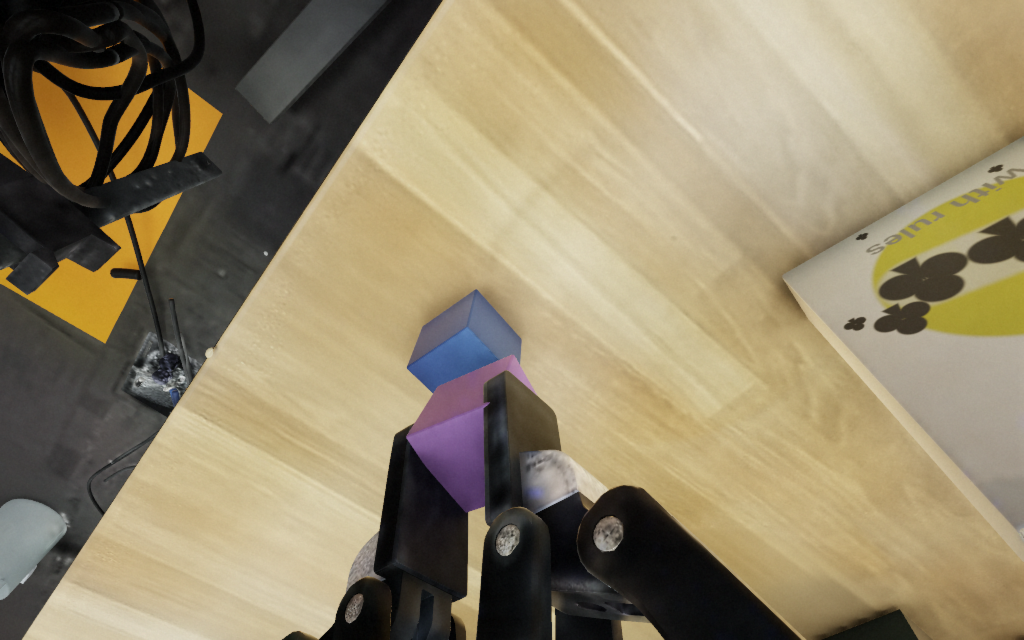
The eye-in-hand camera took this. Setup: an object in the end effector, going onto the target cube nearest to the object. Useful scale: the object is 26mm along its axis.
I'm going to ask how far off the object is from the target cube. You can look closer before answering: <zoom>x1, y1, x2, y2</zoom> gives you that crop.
<zoom>310, 170, 680, 540</zoom>
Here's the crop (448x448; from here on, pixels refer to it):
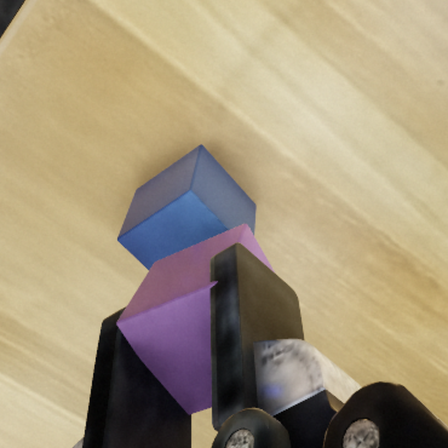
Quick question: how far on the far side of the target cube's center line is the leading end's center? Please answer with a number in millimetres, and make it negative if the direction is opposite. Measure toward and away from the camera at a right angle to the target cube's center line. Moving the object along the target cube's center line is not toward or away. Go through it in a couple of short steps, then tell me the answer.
Leading end at (225, 286), target cube at (185, 249)
Gap along the axis ≈ 15.6 mm
Pushed straight on, it lands at (230, 247)
Its miss has a component of 9.3 px nearer to the camera
Scale that way ≈ 3.13 px/mm
Offset = 9.3 / 3.13 = 3.0 mm
Answer: -3.0
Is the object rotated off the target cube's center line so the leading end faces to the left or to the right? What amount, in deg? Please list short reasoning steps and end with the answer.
Leading end at (225, 286)
20 mm back along its center line: (206, 337)
If it were straight, that would be at (218, 349)
The difference has a component of 14.3 px to the left
At about 4.84 px/mm, that's 14.3 / 4.84 = 3.0 mm
Its rear end leans asin(3.0 / 20) = 9° that way, so its leading end points to the right
Answer: Right, 9°
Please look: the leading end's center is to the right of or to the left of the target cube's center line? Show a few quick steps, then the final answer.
Leading end at (225, 286), target cube at (185, 249)
Gap along the axis ≈ 15.6 mm
Pushed straight on, it lands at (230, 247)
Its miss has a component of 44.3 px to the right
Scale that way ≈ 3.89 px/mm
Offset = 44.3 / 3.89 = 11.4 mm
Answer: Right
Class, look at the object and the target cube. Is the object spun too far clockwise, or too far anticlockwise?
clockwise
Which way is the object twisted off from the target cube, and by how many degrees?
Clockwise, 8°
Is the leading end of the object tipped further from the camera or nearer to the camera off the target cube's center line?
Further
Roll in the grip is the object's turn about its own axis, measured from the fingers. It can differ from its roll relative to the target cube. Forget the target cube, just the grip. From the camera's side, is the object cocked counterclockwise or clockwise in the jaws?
clockwise
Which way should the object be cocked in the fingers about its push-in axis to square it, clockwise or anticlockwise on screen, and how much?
anticlockwise, 8°
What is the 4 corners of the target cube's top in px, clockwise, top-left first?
(114, 240), (190, 189), (255, 258), (180, 302)
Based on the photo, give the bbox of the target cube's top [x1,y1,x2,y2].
[114, 189, 255, 302]
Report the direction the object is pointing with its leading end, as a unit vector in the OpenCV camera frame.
[0.17, -0.37, 0.91]
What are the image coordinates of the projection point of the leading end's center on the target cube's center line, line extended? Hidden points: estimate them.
(176, 288)
